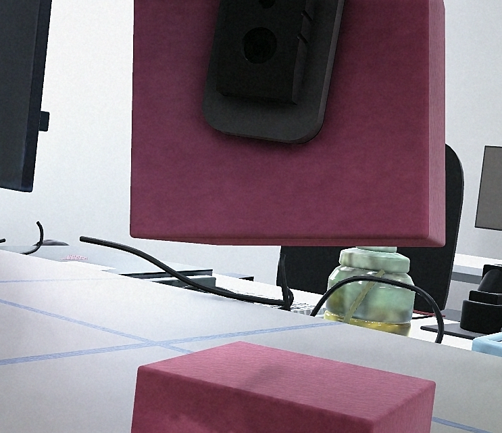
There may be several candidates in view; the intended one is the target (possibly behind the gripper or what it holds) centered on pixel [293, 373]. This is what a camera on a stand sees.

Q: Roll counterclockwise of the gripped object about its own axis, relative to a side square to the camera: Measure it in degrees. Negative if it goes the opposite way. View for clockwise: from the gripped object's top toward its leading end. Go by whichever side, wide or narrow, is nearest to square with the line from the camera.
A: -12
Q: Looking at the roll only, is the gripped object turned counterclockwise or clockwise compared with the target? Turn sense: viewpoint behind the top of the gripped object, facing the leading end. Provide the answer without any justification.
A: counterclockwise
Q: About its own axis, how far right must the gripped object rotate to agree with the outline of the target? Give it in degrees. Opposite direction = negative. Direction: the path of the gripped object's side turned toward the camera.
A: -9
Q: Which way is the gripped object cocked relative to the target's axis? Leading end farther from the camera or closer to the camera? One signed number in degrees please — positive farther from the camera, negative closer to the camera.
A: -5
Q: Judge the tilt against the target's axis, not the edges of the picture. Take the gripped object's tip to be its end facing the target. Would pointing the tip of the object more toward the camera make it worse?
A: Yes
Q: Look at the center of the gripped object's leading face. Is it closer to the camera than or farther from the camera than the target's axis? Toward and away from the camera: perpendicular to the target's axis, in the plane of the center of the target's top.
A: closer
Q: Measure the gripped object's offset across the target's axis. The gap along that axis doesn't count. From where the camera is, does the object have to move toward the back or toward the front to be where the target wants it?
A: back
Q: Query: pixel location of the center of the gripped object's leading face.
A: (301, 243)
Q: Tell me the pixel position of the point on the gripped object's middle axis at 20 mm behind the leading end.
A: (302, 151)
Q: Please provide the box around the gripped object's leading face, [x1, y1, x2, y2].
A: [127, 237, 445, 247]
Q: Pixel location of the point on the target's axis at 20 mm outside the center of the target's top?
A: (303, 295)
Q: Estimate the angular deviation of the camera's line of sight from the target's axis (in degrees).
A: 78°
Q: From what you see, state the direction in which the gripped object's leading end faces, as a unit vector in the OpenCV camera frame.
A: [-0.02, 1.00, -0.05]
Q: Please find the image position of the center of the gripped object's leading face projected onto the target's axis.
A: (309, 236)
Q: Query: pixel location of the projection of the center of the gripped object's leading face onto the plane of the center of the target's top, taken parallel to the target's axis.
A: (282, 401)
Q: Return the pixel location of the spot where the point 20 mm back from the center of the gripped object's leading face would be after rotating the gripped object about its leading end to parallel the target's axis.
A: (312, 151)
